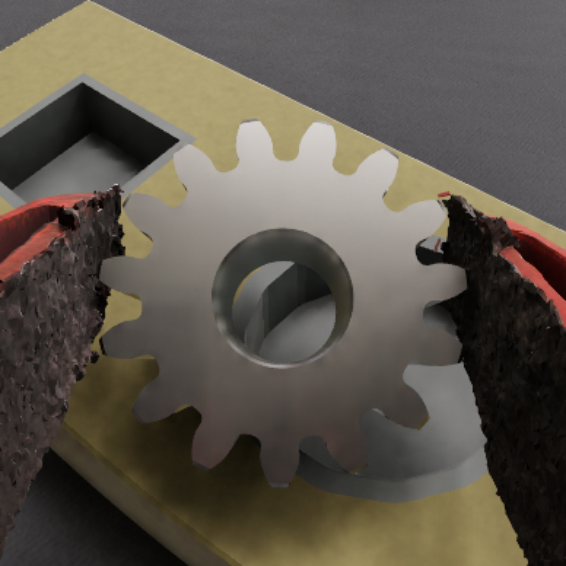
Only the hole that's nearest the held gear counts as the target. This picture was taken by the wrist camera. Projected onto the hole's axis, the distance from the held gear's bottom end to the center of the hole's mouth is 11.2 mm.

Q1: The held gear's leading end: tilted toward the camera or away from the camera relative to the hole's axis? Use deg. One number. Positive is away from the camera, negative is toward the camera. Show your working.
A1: Leading end at (283, 312)
20 mm back along its center line: (282, 301)
If it were straight, that would be at (284, 223)
The difference has a component of 64.8 px toward the camera
At about 6.64 px/mm, that's 64.8 / 6.64 = 9.8 mm
Its back end leans asin(9.8 / 20) = 29° that way, so its leading end points away from the camera
So: 29
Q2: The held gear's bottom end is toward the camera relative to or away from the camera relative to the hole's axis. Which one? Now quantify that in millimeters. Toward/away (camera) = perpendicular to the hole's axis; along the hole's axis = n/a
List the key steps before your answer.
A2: Leading end at (283, 312), hole at (386, 347)
Gap along the axis ≈ 11.2 mm
Pushed straight in, it lands at (284, 350)
Its miss has a component of 13.7 px toward the camera
Scale that way ≈ 5.38 px/mm
Offset = 13.7 / 5.38 = 2.5 mm
So: toward, 2.5 mm
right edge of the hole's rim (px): (524, 357)
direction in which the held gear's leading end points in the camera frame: [-0.04, 0.35, 0.94]
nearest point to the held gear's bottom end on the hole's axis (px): (394, 309)
